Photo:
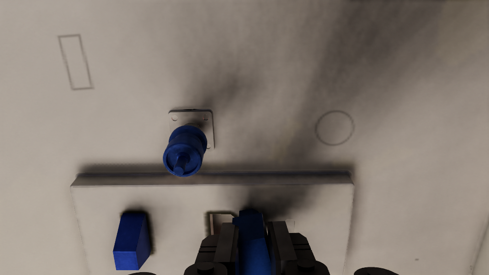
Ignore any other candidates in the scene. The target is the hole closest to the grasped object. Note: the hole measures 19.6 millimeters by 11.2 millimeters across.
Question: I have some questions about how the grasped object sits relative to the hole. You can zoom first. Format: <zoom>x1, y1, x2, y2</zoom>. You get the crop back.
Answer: <zoom>170, 145, 300, 275</zoom>
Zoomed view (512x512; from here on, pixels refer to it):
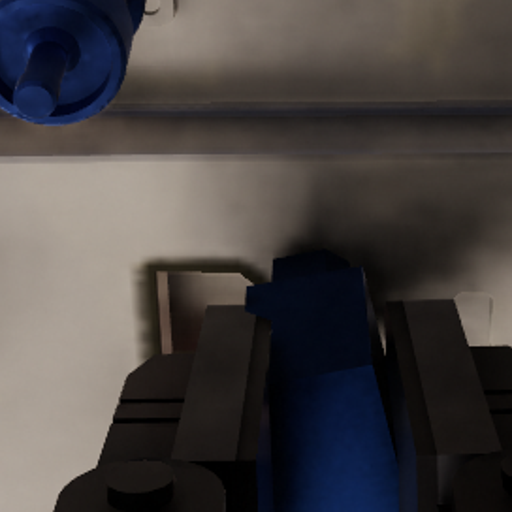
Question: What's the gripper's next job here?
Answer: Swing the grasped object's rear end 5 degrees farther from the camera, pivoting on its leading end. Roll it 12 degrees clockwise, as seen from its rear end. Move the grasped object 12.2 mm left and 5.5 mm farther from the camera. Then slide it straight in.
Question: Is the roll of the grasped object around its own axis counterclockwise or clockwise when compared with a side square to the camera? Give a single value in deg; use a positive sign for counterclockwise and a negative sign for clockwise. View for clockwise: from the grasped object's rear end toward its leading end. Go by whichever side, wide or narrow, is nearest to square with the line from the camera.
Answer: 10
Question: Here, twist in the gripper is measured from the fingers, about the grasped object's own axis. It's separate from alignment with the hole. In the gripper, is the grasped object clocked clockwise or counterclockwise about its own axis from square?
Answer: counterclockwise
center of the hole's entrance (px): [211, 347]
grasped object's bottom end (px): [325, 318]
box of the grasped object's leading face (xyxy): [272, 248, 372, 388]
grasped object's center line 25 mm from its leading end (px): [331, 468]
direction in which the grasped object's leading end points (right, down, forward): [0.00, -0.33, 0.94]
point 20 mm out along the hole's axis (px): [200, 479]
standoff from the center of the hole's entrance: 1.5 mm
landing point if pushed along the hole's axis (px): [324, 309]
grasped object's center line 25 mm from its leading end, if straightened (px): [328, 488]
